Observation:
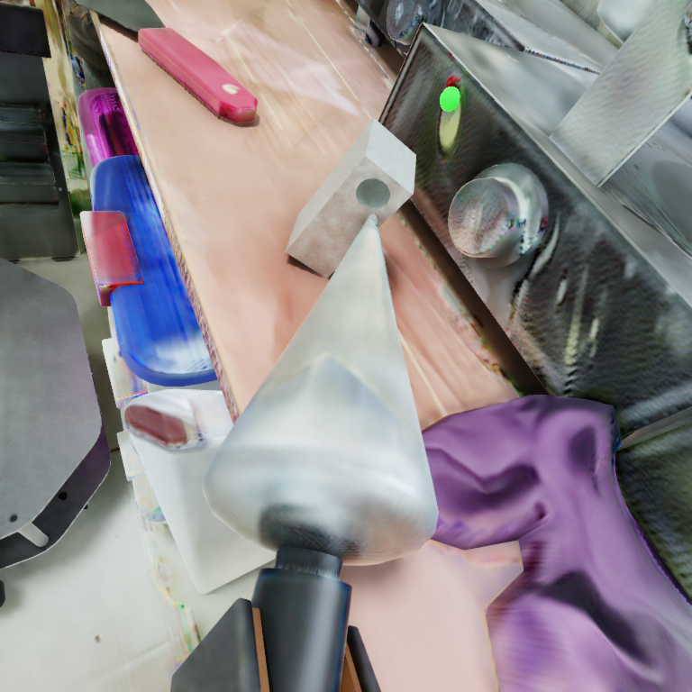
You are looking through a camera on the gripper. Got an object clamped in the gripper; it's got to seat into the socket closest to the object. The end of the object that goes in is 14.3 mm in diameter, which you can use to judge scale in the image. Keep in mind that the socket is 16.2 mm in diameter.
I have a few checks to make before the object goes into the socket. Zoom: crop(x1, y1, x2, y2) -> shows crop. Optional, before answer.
crop(310, 150, 440, 280)
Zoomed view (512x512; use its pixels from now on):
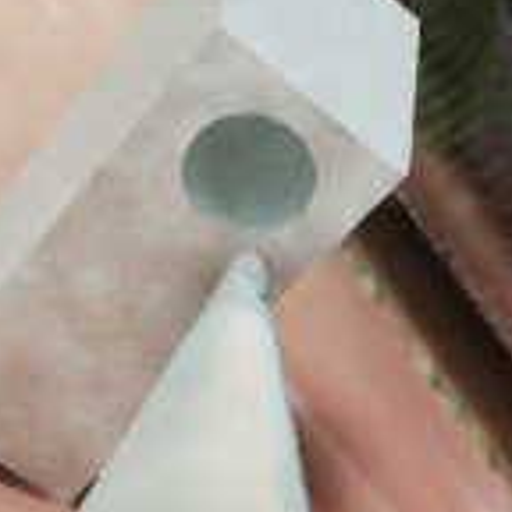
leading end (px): x=249, y=258
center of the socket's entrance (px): x=248, y=176
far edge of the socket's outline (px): x=238, y=234
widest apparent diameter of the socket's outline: 135 px
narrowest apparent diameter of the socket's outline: 121 px
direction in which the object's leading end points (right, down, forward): [0.15, -0.78, 0.60]
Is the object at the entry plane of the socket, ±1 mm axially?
yes
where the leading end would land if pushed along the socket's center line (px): x=249, y=256
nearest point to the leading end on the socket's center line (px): x=248, y=178
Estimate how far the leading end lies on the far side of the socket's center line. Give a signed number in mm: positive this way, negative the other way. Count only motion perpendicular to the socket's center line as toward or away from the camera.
11
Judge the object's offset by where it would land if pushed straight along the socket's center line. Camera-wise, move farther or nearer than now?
Nearer
